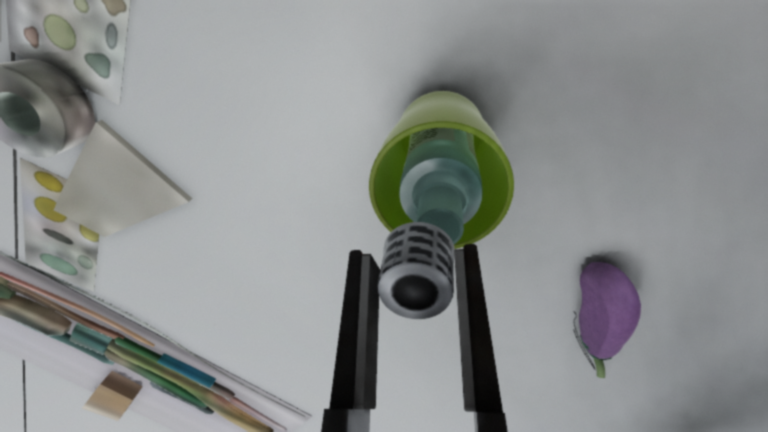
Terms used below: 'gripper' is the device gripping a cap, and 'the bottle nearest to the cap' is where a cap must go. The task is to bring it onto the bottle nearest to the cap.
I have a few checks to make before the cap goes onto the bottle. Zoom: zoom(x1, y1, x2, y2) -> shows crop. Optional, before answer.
zoom(320, 170, 490, 340)
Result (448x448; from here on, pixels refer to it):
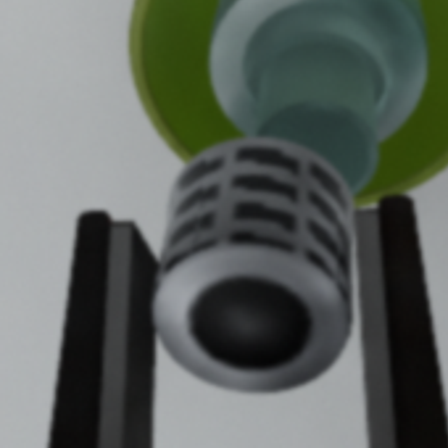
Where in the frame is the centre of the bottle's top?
(315, 155)
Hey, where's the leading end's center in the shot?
(260, 216)
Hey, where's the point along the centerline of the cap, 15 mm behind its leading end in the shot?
(253, 282)
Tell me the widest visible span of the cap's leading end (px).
188
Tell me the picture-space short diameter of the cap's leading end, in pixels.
152
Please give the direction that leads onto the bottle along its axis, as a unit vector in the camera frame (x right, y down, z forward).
[0.13, -0.51, 0.85]
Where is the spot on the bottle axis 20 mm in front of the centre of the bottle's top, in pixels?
(314, 230)
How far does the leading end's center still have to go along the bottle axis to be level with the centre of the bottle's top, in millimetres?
17.4 mm
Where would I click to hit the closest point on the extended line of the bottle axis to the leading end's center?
(314, 220)
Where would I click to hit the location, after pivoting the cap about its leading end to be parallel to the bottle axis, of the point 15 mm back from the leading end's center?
(254, 283)
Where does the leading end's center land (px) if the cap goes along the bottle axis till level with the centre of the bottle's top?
(265, 152)
